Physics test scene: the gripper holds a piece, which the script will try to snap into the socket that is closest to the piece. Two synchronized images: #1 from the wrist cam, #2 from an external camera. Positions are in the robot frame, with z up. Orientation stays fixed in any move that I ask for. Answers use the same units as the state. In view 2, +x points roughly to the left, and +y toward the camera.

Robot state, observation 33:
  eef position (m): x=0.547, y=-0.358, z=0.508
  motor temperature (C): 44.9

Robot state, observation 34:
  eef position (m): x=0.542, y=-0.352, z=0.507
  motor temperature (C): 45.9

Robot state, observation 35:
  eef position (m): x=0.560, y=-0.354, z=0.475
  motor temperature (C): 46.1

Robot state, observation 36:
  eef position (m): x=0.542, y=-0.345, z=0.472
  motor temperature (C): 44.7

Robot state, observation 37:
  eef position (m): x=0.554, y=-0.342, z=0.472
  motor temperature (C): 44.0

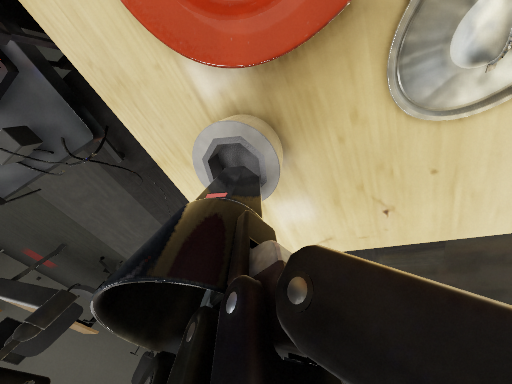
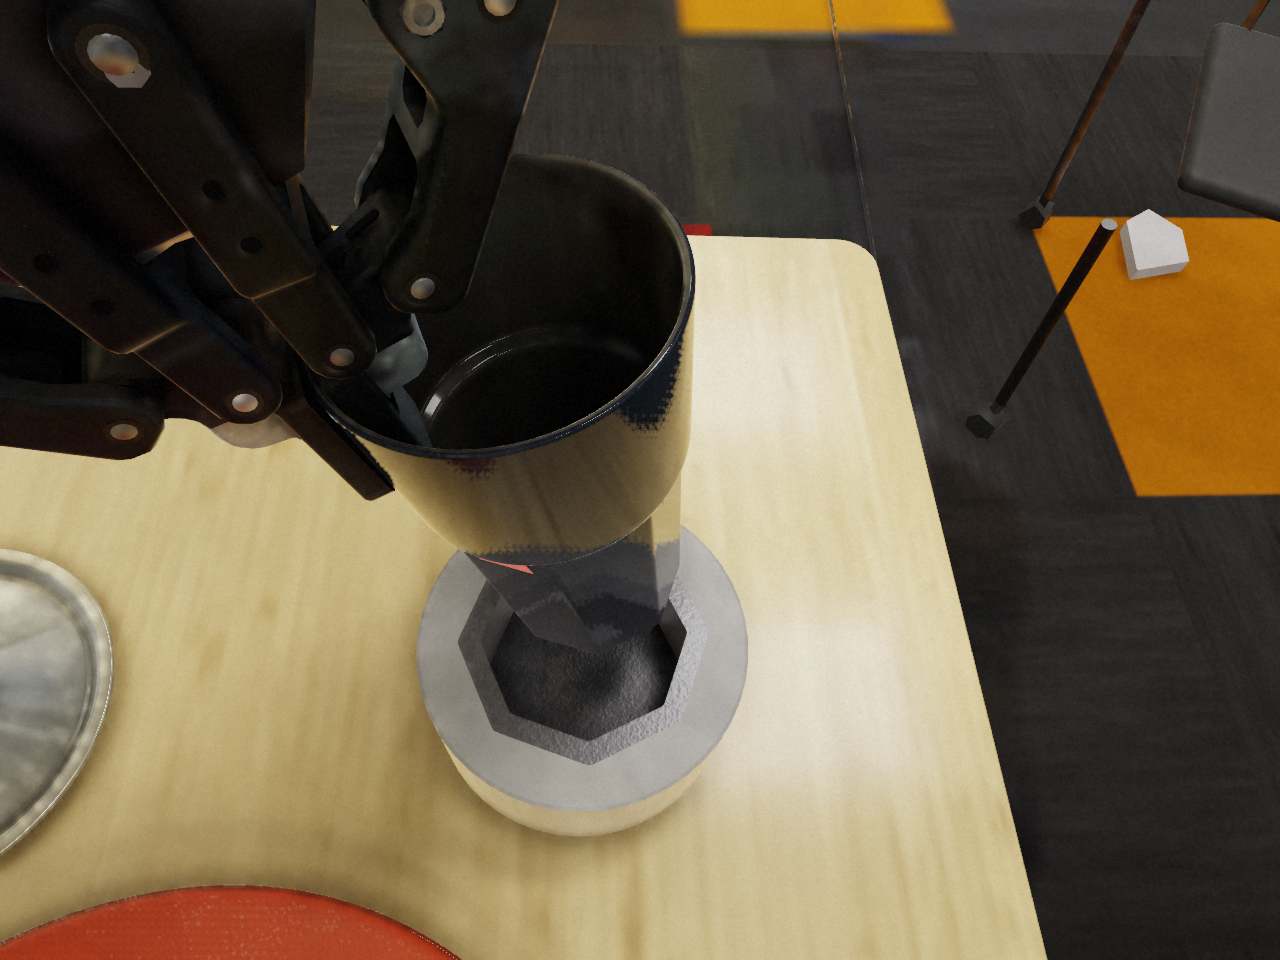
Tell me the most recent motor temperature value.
44.0 C

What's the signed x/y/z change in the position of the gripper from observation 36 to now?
x=0.012, y=0.003, z=0.000

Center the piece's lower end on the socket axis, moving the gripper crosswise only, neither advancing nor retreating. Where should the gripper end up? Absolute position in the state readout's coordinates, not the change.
x=0.556, y=-0.323, z=0.472
